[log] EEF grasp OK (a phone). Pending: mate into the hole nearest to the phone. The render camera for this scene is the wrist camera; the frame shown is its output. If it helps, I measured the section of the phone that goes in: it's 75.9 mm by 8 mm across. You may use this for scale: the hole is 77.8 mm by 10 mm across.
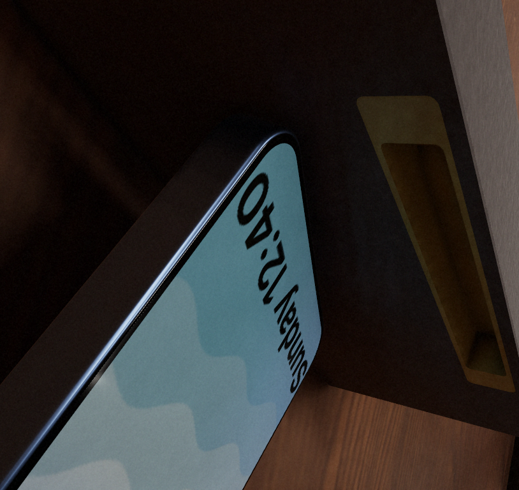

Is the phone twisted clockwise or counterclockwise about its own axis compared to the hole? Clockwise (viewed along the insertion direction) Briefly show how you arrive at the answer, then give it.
Across its leading end, its midline runs from (280, 237) to (316, 252)
Matched to the hole, that would run from (281, 241) to (315, 248)
So it's rolled about 17° clockwise
Answer: clockwise

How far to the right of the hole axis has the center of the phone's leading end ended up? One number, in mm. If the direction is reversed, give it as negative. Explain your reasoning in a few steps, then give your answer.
Leading end at (298, 244), hole at (457, 286)
Gap along the axis ≈ 6.3 mm
Pushed straight in, it lands at (311, 219)
Its miss has a component of 160.9 px left
Scale that way ≈ 5.14 px/mm
Offset = 160.9 / 5.14 = 31.3 mm
Answer: -31.3

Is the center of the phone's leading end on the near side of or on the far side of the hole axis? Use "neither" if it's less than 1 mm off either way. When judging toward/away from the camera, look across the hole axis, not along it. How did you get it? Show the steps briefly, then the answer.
Leading end at (298, 244), hole at (457, 286)
Gap along the axis ≈ 6.3 mm
Pushed straight in, it lands at (311, 219)
Its miss has a component of 6.7 px to the near side
Scale that way ≈ 2.51 px/mm
Offset = 6.7 / 2.51 = 2.7 mm
Answer: near side

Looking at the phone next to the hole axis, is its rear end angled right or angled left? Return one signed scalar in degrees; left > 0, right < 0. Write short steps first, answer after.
Leading end at (298, 244)
30 mm back along its center line: (212, 380)
If it were straight, that would be at (226, 388)
The difference has a component of 16.0 px left
At about 5.92 px/mm, that's 16.0 / 5.92 = 2.7 mm
Its rear end leans asin(2.7 / 30) = 5° that way, so its leading end points right
Answer: 5

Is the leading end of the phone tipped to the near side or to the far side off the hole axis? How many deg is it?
far side, 1°

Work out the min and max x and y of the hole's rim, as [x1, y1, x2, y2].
[378, 142, 507, 377]

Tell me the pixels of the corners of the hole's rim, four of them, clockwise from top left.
(378, 142), (442, 144), (507, 377), (466, 368)

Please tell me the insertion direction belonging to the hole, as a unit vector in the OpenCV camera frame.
[0.38, -0.80, 0.47]

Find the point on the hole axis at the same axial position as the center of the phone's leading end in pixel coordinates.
(448, 314)
